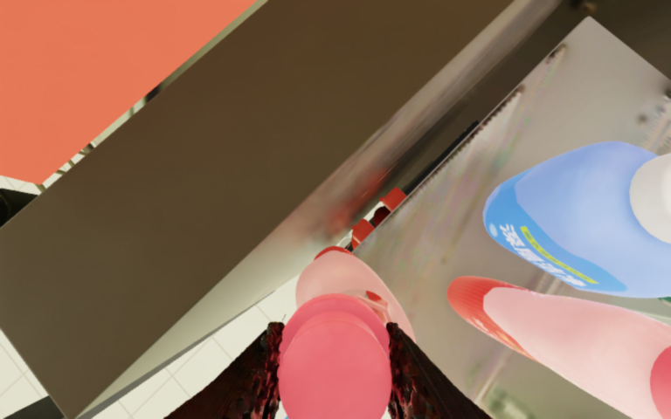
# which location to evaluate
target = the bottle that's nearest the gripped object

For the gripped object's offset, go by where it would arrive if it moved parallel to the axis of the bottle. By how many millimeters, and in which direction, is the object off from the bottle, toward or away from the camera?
1.2 mm toward the camera
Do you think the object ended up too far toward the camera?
Yes
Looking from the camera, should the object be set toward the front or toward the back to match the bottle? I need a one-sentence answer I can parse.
It should be set toward the back.
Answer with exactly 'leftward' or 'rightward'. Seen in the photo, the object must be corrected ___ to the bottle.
rightward
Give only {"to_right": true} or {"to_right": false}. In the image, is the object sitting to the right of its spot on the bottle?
{"to_right": false}
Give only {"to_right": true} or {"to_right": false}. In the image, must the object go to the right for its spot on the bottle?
{"to_right": true}
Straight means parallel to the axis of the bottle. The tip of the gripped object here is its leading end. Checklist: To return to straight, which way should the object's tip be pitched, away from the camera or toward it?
The tip should be pitched 3° toward the camera.
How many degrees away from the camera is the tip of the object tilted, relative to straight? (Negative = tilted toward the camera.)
3°
